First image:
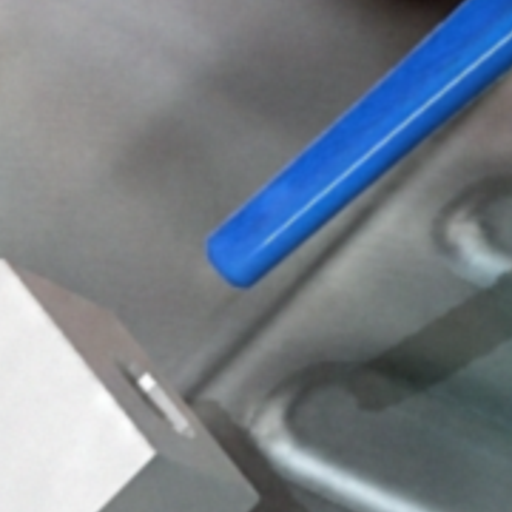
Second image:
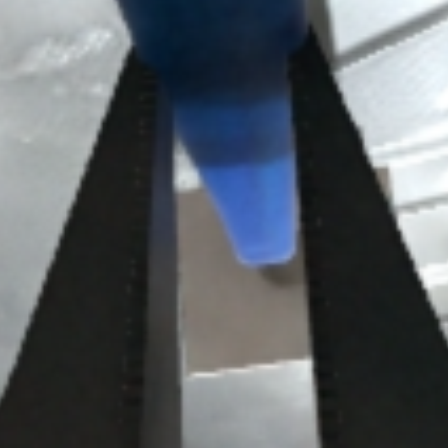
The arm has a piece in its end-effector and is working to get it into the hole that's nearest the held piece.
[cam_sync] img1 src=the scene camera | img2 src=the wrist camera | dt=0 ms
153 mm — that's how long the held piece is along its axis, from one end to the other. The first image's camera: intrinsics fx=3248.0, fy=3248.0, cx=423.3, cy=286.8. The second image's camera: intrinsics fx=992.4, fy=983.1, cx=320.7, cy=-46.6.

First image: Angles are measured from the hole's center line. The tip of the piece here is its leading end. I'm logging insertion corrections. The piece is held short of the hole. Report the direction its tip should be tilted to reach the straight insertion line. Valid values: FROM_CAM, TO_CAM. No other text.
FROM_CAM
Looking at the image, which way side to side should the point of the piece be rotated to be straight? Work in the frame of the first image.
Right
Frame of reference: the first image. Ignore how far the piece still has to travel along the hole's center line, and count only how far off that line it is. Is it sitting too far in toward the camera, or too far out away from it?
Too far out away from it
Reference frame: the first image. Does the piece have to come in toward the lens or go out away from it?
in
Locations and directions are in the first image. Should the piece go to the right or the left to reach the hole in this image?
The right
